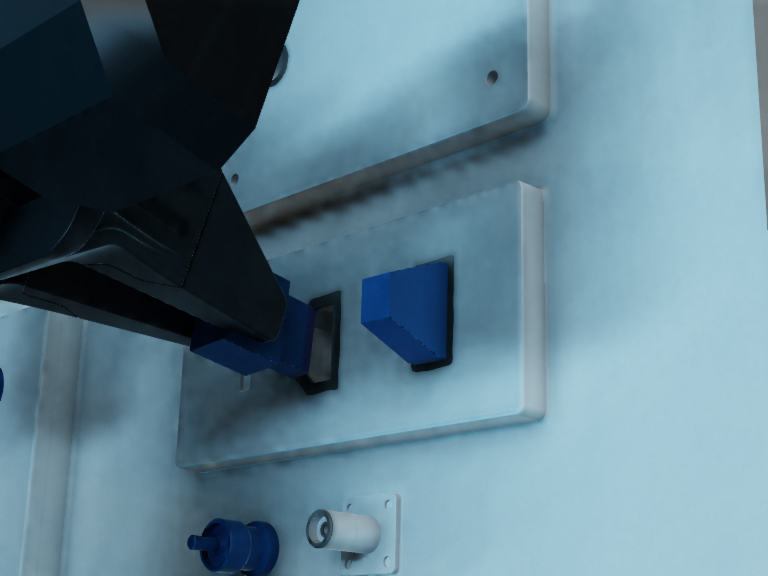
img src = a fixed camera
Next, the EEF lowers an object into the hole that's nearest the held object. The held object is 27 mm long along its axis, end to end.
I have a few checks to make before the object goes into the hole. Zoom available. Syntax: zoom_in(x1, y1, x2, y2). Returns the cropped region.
zoom_in(220, 280, 380, 440)
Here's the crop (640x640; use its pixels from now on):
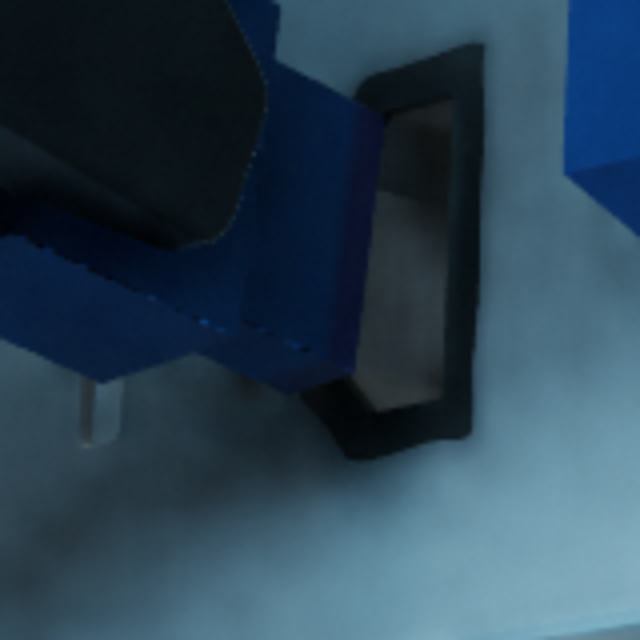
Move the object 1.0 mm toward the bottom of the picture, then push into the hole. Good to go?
No. That move goes the wrong way. Tilt the object's rear end 9.4° toward the bottom of the picture and 2.9° toward the viewer, pivoting on its leading end. Shift the object 1.0 mm toward the top of the picture. Then slide it straight in.
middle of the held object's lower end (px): [325, 258]
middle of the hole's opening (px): [390, 257]
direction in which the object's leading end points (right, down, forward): [0.69, 0.38, 0.61]
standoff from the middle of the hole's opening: 4.7 mm
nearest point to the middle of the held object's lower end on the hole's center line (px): [330, 241]
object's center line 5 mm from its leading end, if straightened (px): [260, 242]
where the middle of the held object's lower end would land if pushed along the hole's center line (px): [386, 273]
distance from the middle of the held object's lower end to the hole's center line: 1.0 mm
